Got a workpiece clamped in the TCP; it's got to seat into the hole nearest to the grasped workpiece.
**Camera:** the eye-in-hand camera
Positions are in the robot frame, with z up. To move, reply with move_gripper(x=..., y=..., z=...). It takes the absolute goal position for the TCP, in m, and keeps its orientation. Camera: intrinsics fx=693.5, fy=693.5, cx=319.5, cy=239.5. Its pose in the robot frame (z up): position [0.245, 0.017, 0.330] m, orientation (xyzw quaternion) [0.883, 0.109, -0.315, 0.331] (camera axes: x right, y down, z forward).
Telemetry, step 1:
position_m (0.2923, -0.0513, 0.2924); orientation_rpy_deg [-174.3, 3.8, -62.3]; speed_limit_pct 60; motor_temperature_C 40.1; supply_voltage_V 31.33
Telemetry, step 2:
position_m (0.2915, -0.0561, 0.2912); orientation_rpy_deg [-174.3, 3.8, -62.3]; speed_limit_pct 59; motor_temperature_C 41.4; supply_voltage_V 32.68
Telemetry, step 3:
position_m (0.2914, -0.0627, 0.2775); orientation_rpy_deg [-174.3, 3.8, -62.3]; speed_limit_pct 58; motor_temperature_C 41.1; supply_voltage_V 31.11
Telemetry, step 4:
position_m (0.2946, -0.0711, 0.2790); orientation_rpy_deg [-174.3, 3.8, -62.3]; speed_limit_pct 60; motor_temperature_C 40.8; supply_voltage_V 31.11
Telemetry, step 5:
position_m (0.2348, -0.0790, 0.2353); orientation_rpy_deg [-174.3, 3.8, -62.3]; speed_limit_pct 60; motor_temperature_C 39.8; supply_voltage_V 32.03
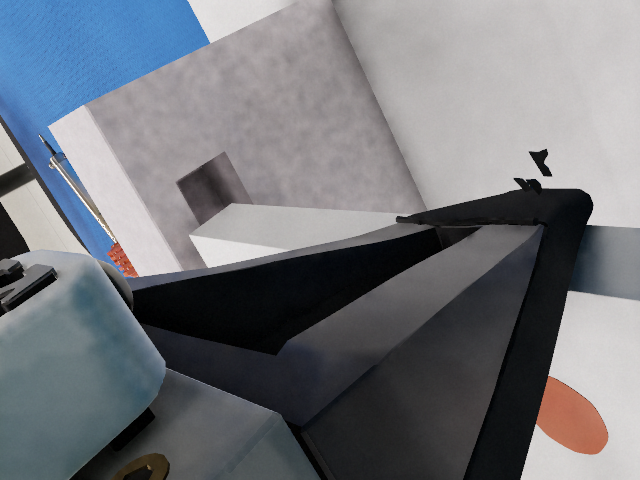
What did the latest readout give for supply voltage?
32.03 V
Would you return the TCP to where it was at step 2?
move_gripper(x=0.2915, y=-0.0561, z=0.2912)
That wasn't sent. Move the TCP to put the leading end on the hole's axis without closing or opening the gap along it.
move_gripper(x=0.2291, y=-0.0704, z=0.2251)
